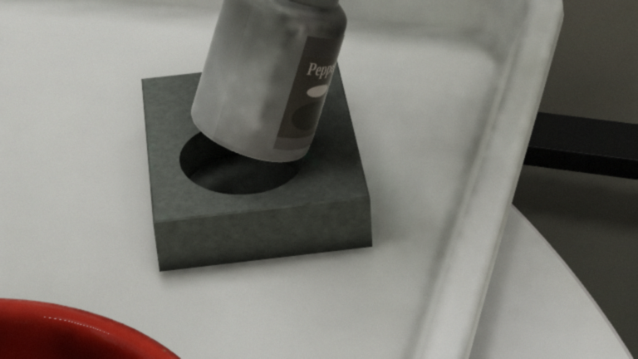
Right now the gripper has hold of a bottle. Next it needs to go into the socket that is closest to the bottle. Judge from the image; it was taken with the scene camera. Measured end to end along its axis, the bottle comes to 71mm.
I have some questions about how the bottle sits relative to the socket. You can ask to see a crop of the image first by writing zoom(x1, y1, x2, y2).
zoom(110, 0, 390, 280)
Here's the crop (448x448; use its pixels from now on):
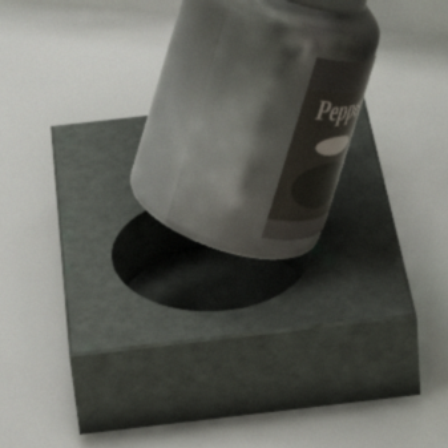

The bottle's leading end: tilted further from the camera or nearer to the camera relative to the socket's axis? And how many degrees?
11° nearer

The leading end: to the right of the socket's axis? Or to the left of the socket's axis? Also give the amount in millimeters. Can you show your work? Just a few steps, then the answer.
Leading end at (221, 215), socket at (211, 251)
Gap along the axis ≈ 7.9 mm
Pushed straight in, it lands at (224, 245)
Its miss has a component of 13.1 px to the right
Scale that way ≈ 4.6 px/mm
Offset = 13.1 / 4.6 = 2.8 mm
Answer: 2.8 mm right

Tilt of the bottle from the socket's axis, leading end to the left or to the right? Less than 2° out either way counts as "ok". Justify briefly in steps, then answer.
Leading end at (221, 215)
50 mm back along its center line: (290, 5)
If it were straight, that would be at (203, 17)
The difference has a component of 88.5 px to the right
At about 4.8 px/mm, that's 88.5 / 4.8 = 18.4 mm
Its rear end leans asin(18.4 / 50) = 22° that way, so its leading end points to the left
Answer: Left

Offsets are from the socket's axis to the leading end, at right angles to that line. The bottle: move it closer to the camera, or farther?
Closer

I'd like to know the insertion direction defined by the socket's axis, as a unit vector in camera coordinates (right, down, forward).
[0.05, 0.80, 0.59]

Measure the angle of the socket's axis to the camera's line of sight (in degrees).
55

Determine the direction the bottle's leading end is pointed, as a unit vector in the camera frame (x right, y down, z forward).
[-0.30, 0.88, 0.38]

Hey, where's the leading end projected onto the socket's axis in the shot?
(209, 221)
